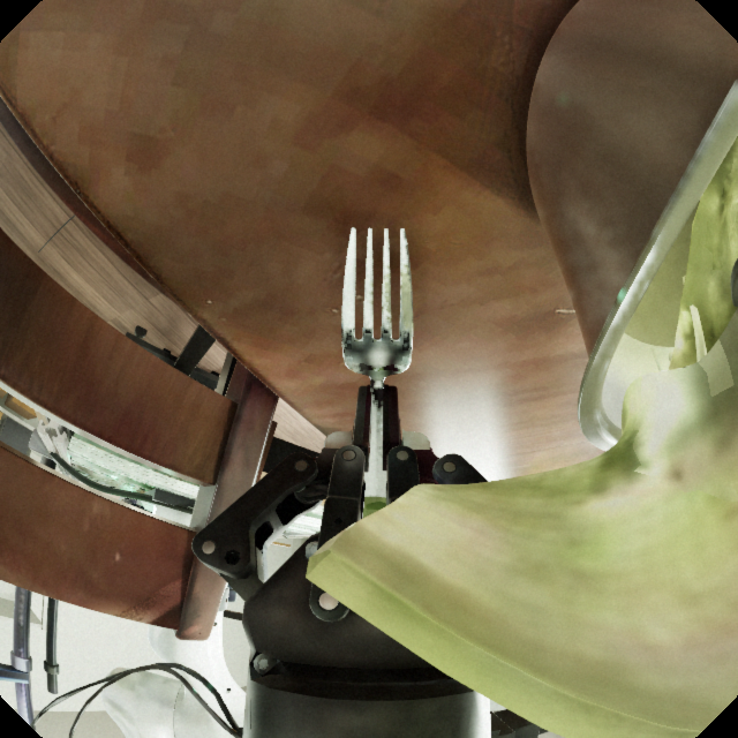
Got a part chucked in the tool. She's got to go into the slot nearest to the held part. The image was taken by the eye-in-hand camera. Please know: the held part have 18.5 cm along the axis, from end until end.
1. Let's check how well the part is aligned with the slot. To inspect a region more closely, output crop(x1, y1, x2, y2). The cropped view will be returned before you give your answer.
crop(330, 420, 450, 540)
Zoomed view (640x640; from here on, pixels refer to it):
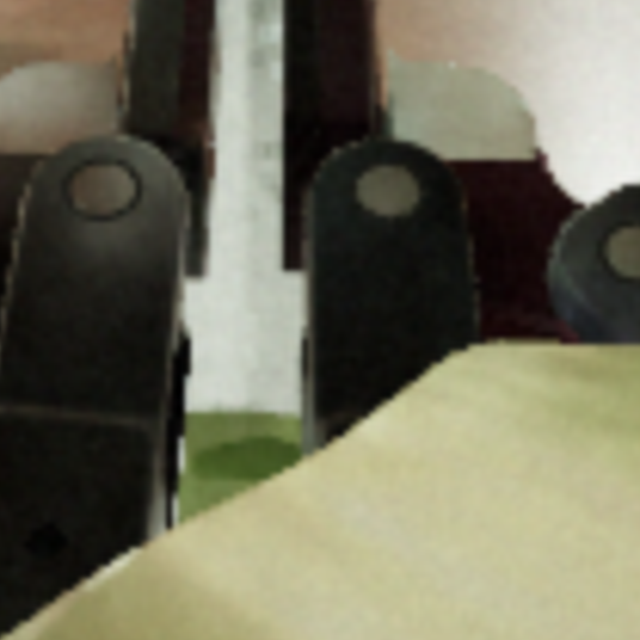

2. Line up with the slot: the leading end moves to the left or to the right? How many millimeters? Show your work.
Leading end at [242, 407], slot at [264, 457]
Gap along the axis ≈ 27.8 mm
Pushed straight in, it lands at [239, 444]
Its miss has a component of 25.6 px to the left
Scale that way ≈ 6.69 px/mm
Offset = 25.6 / 6.69 = 3.8 mm
Answer: right, 3.8 mm

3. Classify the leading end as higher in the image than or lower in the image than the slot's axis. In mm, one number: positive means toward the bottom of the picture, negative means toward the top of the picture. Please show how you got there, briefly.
Leading end at [242, 407], slot at [264, 457]
Gap along the axis ≈ 27.8 mm
Pushed straight in, it lands at [239, 444]
Its miss has a component of 13.2 px toward the top of the picture
Scale that way ≈ 6.42 px/mm
Offset = 13.2 / 6.42 = 2.1 mm
Answer: -2.1

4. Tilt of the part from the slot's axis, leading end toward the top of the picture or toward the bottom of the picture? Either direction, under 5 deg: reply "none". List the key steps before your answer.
Leading end at [242, 407]
50 mm back along its center line: [244, 215]
If it were straight, that would be at [252, 316]
The difference has a component of 105.2 px toward the top of the picture
At about 8.51 px/mm, that's 105.2 / 8.51 = 12.4 mm
Its rear end leans asin(12.4 / 50) = 14° that way, so its leading end points toward the bottom of the picture
Answer: down
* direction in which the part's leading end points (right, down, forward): [0.01, 0.74, 0.68]
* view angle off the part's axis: 26 deg
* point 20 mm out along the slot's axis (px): [269, 433]
